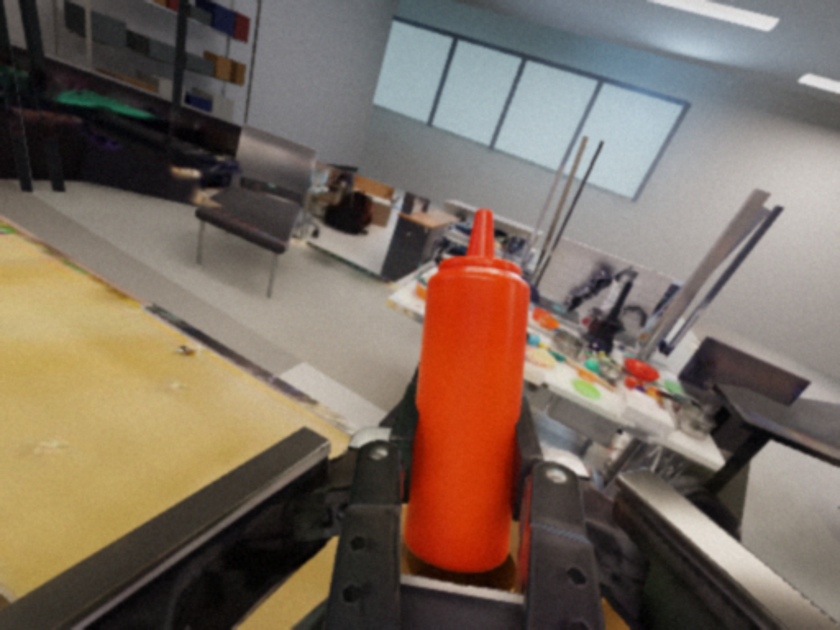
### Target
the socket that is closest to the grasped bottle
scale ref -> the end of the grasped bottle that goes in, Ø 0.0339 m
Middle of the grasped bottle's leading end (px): [454, 545]
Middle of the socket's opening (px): [460, 558]
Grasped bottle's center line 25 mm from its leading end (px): [461, 465]
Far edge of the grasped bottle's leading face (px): [457, 523]
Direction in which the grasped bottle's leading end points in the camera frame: [-0.10, 0.99, -0.09]
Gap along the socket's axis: 3.7 mm
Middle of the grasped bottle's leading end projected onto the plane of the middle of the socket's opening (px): [453, 556]
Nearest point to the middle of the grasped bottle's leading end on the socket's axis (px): [461, 547]
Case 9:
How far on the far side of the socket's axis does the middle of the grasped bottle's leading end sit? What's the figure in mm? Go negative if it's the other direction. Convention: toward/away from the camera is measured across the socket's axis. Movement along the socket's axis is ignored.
+0.1
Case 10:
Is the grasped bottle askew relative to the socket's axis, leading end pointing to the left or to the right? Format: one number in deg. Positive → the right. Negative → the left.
+2
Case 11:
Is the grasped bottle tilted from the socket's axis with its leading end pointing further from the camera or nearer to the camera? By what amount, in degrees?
10 deg nearer
